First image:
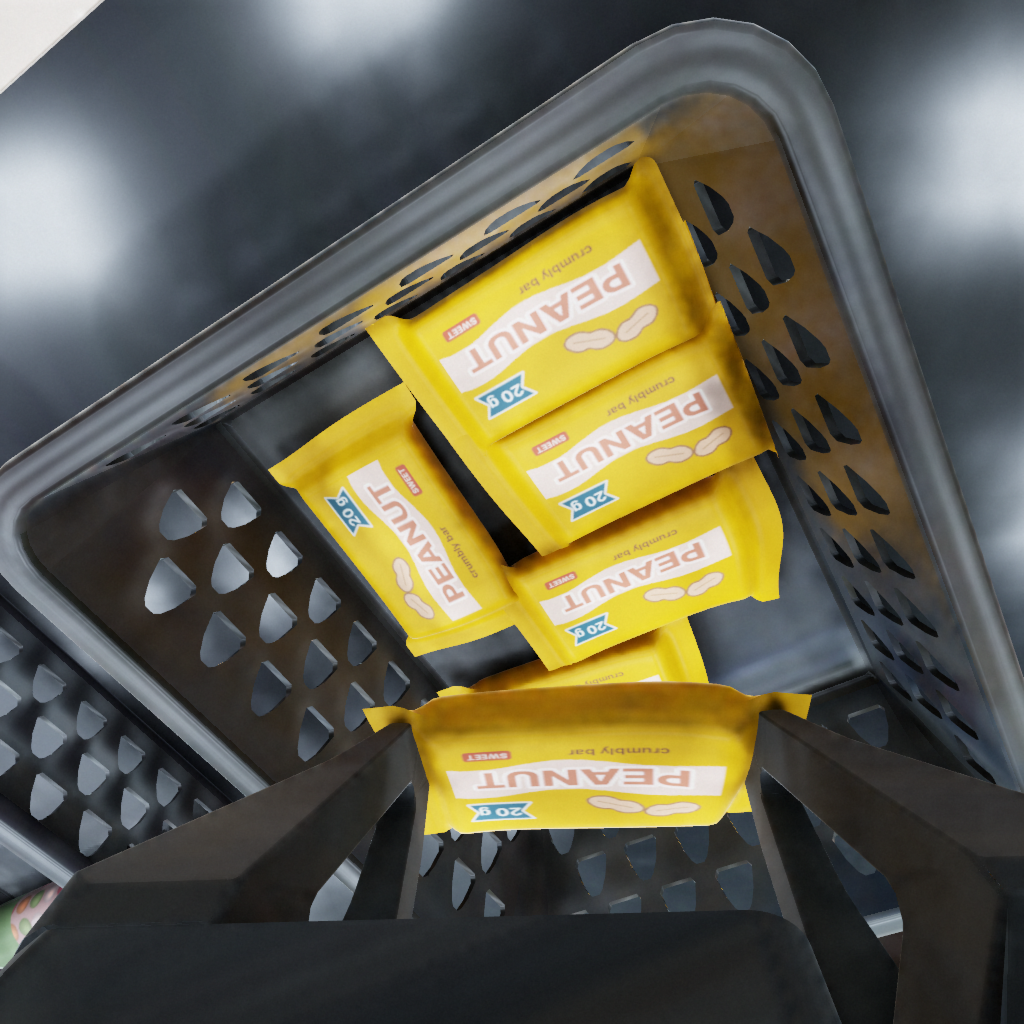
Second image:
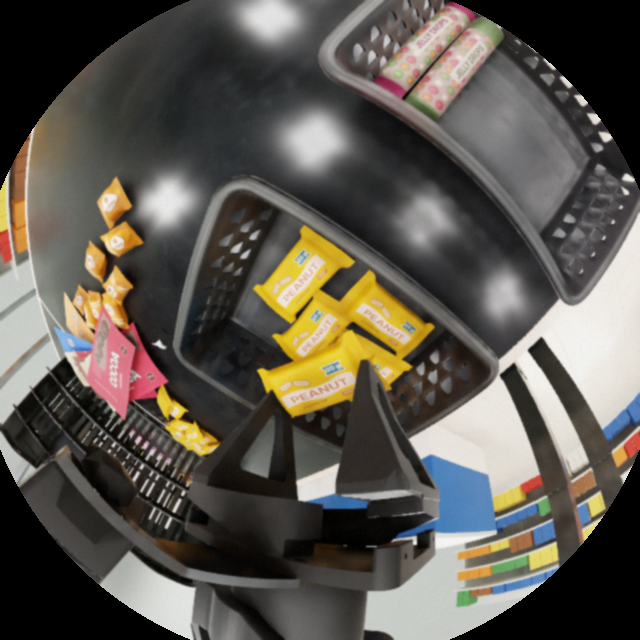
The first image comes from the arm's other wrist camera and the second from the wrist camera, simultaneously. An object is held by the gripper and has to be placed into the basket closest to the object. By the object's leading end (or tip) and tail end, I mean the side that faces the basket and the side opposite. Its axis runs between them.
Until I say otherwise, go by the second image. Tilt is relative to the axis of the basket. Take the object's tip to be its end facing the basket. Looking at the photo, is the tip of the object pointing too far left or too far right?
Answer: It's pointing too far right.

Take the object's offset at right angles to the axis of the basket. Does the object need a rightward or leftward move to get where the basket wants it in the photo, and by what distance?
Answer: Leftward, 1.9 mm

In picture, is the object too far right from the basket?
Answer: Yes

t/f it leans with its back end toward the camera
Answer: true

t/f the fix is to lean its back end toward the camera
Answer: false

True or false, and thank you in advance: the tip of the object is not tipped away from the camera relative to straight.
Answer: False
